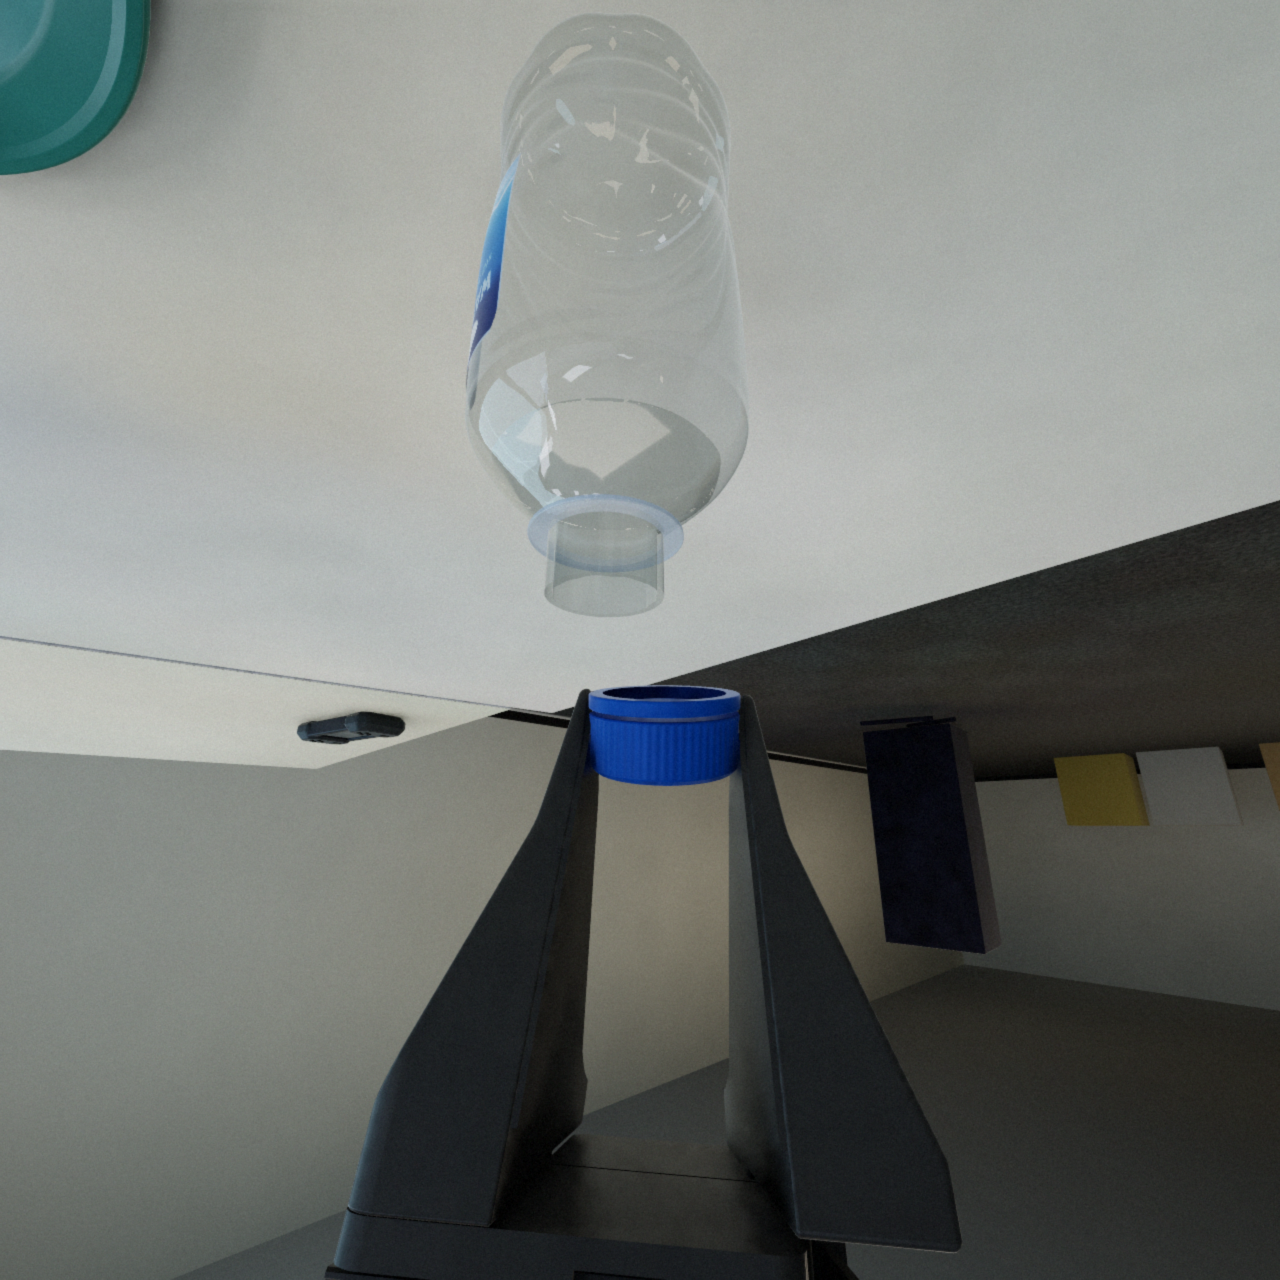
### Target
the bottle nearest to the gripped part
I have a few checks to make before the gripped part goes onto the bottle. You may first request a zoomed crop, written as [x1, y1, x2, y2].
[500, 480, 850, 830]
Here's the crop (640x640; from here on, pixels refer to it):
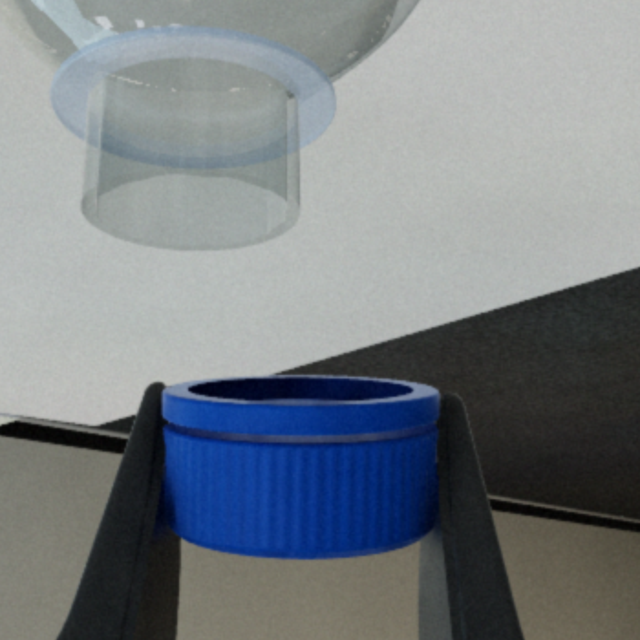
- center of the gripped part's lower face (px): [300, 388]
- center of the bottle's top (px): [191, 213]
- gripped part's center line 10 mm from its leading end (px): [300, 479]
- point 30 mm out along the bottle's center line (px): [183, 489]
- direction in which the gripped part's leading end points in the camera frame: [0.00, -1.00, -0.02]
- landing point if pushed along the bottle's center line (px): [299, 235]
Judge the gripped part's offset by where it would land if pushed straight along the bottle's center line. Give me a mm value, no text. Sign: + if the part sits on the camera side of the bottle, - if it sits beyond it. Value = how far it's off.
-6.3
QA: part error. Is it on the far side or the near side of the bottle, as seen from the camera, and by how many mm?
Far side, 6.3 mm
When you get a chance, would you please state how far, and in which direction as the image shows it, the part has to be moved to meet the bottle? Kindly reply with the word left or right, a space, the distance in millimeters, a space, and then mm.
left 12.1 mm
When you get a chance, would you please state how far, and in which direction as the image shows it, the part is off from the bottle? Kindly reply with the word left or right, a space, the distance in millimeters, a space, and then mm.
right 12.1 mm
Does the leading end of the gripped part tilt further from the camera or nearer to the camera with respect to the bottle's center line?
nearer
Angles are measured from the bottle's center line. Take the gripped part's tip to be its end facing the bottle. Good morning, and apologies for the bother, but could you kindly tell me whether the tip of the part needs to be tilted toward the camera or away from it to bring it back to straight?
Away
